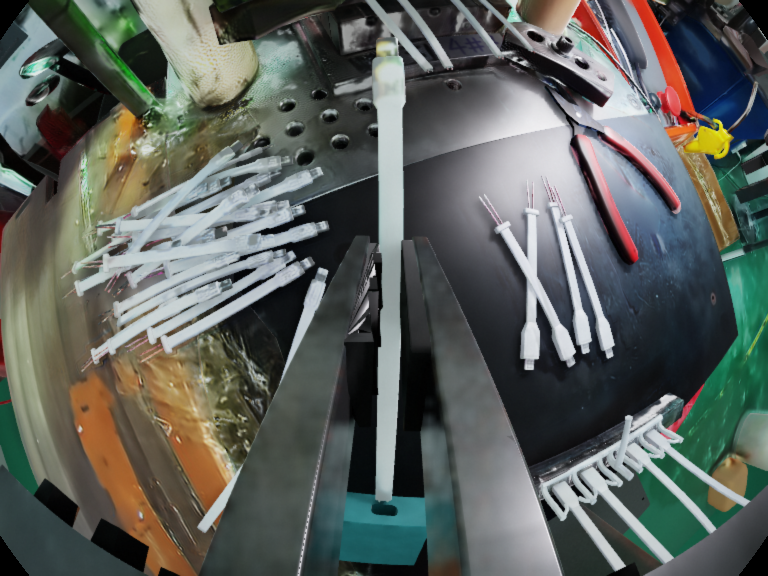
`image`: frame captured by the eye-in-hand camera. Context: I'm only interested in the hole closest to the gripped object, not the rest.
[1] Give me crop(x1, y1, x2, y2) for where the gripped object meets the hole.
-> crop(330, 420, 430, 520)
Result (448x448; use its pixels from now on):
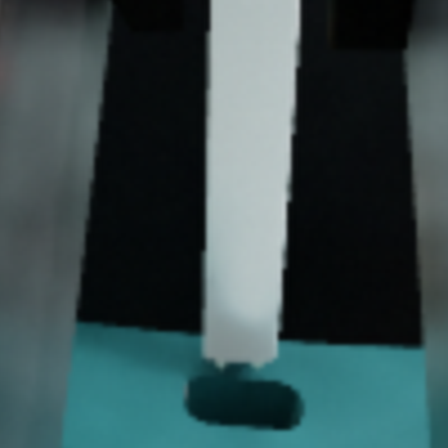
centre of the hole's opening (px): [243, 402]
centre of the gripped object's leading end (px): [239, 366]
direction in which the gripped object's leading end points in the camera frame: [0.00, 0.97, 0.23]
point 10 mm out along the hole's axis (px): [257, 340]
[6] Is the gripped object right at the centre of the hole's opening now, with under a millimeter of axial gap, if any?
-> yes
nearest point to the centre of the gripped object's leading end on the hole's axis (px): [244, 398]
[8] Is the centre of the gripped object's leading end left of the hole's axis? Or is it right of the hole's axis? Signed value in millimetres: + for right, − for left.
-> -1.1
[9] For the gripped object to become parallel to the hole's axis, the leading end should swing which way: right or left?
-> left
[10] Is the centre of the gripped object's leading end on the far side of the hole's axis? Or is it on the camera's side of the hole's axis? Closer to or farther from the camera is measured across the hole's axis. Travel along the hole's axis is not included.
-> far side
